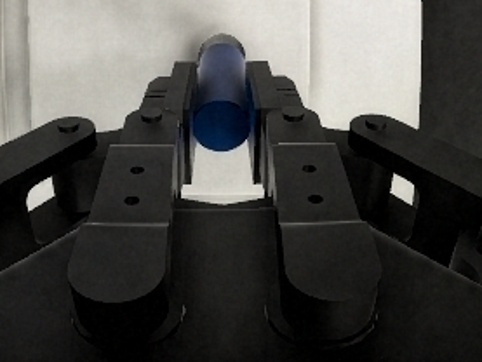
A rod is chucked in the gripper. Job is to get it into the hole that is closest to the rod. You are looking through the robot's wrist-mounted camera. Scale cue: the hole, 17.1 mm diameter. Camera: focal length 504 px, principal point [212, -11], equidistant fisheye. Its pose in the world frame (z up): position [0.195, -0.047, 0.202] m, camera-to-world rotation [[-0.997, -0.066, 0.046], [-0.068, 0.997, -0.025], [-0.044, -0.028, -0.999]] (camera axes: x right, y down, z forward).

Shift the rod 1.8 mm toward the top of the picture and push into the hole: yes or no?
No. Swing the rod's back end 14 deg toward the top of the picture, pivoting on its leading end. Then make that move, and slide it straight in.

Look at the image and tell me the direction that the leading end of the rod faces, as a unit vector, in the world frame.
[0.04, -0.24, -0.97]

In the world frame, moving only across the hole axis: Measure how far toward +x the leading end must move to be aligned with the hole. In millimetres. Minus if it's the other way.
0.3

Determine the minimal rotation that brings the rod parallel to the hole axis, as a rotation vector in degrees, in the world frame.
[14, 2, 0]

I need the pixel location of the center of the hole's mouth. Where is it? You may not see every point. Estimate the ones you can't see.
[222, 56]

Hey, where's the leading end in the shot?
[222, 63]

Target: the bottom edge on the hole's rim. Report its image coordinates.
[221, 79]

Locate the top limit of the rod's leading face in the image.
[222, 42]

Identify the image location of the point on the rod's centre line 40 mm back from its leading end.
[221, 112]

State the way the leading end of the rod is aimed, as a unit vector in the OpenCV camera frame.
[0.02, -0.21, 0.98]

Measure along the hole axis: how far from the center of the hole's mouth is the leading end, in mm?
Hard to tell when looking along the axis: about 0 to 13 mm. A look from the side would settle it.

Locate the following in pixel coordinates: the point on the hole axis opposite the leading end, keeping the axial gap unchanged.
[221, 58]

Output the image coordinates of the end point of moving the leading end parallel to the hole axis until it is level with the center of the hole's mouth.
[222, 61]

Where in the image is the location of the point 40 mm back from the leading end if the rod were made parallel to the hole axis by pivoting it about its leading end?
[218, 80]
